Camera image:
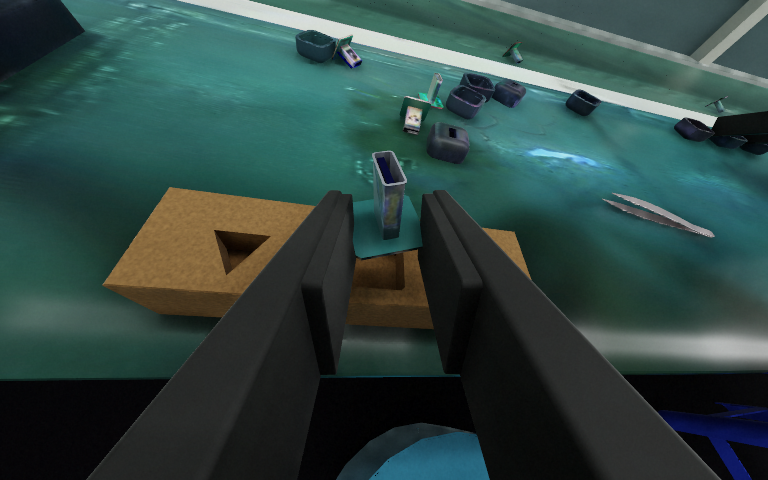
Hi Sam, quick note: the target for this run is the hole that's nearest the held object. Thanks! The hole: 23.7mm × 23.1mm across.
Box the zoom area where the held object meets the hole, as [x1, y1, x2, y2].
[260, 130, 490, 360]
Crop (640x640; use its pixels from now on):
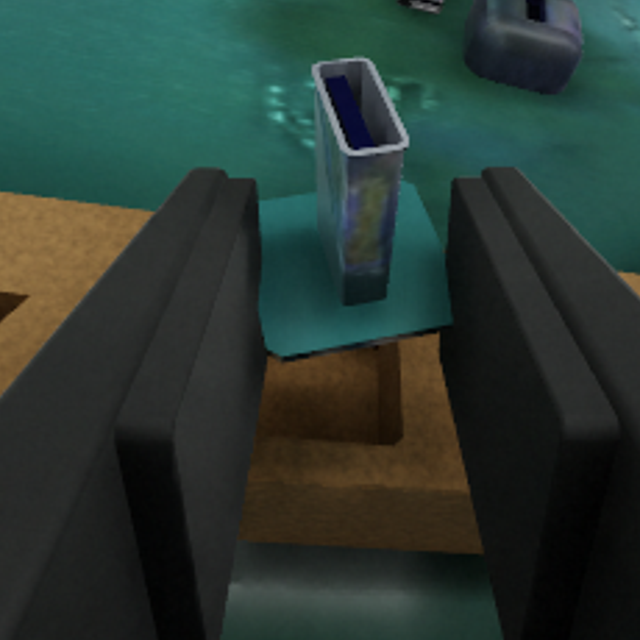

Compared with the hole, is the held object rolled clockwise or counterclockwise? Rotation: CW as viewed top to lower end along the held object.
counterclockwise

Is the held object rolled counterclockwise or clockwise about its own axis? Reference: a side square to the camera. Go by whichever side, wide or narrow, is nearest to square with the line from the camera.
counterclockwise

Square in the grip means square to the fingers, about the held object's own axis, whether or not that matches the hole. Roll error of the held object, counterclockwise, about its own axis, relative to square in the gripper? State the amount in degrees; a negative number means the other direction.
14

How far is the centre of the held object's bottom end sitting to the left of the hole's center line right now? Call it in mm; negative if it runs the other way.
0.5

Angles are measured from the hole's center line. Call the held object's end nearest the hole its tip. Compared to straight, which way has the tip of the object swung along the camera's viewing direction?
Toward the camera

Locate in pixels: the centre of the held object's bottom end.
(347, 273)

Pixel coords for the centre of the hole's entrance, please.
(321, 361)

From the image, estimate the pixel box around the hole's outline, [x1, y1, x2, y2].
[230, 283, 403, 447]

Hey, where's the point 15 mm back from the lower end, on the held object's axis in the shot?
(351, 172)

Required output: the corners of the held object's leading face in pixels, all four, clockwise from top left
(237, 219), (408, 192), (471, 333), (270, 372)

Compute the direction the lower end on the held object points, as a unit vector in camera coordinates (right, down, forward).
[-0.02, 0.61, 0.79]

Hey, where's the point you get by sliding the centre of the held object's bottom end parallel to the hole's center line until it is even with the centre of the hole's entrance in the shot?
(316, 362)

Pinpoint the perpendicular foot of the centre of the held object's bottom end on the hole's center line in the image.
(352, 271)

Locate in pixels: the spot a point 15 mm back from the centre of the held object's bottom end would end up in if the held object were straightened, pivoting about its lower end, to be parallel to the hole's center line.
(377, 182)

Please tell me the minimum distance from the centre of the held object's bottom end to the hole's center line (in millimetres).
0.7
